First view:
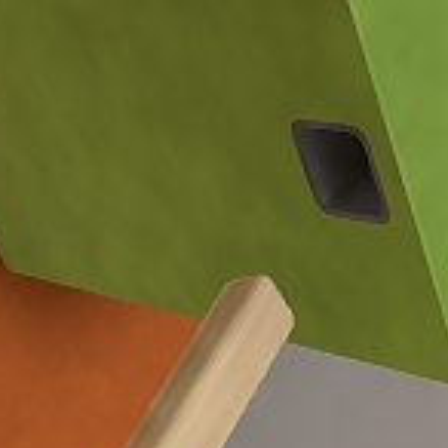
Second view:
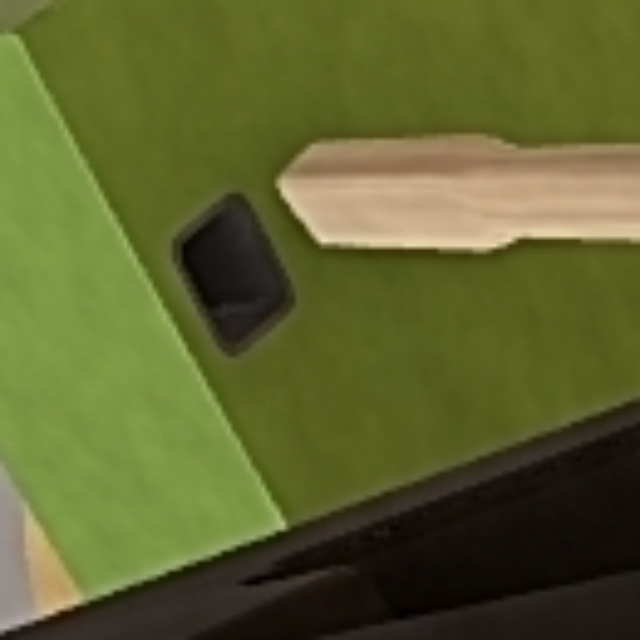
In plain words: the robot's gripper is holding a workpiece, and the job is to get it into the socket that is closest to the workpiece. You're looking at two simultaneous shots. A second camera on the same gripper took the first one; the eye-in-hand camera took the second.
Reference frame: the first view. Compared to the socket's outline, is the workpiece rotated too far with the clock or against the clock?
against
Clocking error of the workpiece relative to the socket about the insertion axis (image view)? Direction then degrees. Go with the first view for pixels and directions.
CCW 10 deg
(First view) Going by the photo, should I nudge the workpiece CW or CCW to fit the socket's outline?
Nudge it 10° CW.
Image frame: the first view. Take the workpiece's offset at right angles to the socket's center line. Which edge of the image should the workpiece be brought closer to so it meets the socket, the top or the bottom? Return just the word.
top
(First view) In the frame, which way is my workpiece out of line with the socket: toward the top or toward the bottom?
bottom
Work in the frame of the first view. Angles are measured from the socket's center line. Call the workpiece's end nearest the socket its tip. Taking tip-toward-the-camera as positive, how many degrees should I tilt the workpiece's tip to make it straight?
11 degrees
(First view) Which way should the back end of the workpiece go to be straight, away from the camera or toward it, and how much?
Away from the camera, 11 degrees.
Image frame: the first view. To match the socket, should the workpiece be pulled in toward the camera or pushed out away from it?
Pulled in
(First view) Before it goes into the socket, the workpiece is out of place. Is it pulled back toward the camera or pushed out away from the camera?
Pushed out
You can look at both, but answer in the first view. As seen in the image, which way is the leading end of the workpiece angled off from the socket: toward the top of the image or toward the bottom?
top
